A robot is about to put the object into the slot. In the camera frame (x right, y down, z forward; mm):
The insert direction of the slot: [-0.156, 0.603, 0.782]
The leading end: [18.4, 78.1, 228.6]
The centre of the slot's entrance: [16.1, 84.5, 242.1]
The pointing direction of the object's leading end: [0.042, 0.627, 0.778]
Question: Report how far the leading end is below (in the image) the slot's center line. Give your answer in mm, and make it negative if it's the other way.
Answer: 3.2
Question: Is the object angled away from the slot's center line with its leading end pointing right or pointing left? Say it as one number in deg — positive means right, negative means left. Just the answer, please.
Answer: 11
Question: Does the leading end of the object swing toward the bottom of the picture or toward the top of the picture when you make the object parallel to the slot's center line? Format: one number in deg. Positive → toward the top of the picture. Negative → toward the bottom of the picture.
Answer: 1
